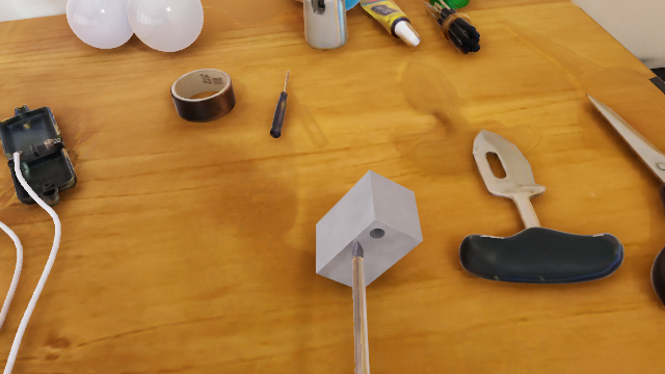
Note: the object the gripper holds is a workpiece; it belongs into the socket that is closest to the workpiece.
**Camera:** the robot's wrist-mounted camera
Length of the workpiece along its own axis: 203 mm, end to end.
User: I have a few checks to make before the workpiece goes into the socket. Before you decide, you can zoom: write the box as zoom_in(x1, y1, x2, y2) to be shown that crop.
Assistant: zoom_in(310, 180, 420, 290)
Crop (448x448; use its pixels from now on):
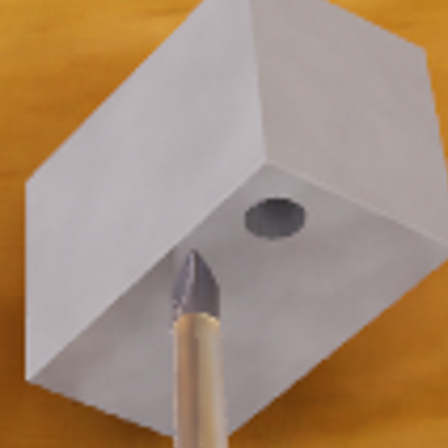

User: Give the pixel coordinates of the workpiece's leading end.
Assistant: [193, 251]

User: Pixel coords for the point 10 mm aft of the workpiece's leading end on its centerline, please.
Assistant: [196, 328]

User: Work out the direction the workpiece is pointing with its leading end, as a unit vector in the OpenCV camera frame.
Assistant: [0.00, -0.71, 0.71]

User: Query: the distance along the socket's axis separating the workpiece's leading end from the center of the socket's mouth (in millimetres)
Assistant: 2.4

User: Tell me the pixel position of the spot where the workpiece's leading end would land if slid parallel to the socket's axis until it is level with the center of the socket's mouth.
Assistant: [192, 233]
